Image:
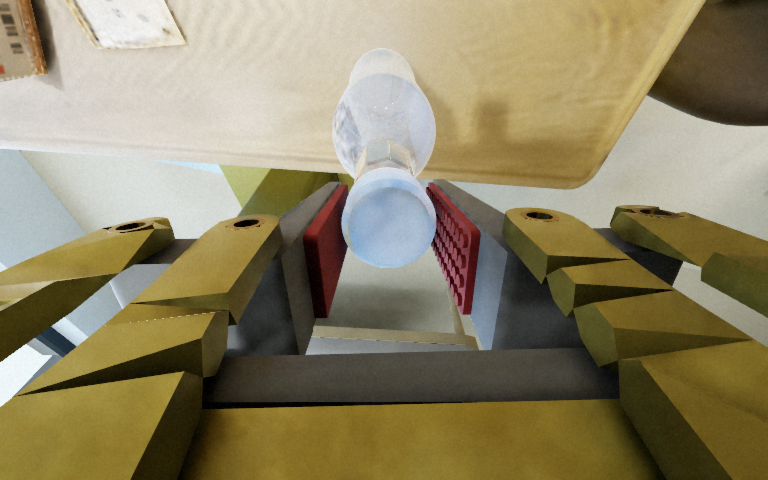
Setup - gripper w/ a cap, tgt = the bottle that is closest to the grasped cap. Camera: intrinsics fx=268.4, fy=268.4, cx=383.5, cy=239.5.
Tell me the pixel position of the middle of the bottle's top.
(385, 186)
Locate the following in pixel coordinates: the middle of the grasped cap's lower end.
(387, 208)
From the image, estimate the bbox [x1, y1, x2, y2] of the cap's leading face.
[346, 167, 427, 244]
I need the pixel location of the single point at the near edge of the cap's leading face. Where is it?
(385, 167)
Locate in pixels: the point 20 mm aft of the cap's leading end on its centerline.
(389, 225)
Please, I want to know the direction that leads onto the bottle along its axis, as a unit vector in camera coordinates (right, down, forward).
[0.00, -0.64, 0.76]
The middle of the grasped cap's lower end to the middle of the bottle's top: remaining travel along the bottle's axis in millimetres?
11.3 mm
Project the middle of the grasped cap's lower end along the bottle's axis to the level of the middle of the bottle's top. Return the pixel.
(386, 193)
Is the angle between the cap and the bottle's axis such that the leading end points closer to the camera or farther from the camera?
farther
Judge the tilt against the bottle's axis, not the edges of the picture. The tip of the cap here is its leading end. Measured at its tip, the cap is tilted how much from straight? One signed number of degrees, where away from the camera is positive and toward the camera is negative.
+17.1°
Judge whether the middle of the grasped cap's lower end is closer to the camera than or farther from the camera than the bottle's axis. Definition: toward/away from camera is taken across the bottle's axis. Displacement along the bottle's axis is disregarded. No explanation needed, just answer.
farther
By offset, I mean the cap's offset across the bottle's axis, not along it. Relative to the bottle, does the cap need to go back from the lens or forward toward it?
Forward toward the lens, 3.3 mm.
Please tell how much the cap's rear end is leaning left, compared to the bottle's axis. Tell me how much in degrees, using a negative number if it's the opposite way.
-1.5
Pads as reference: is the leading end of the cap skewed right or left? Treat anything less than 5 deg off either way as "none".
none
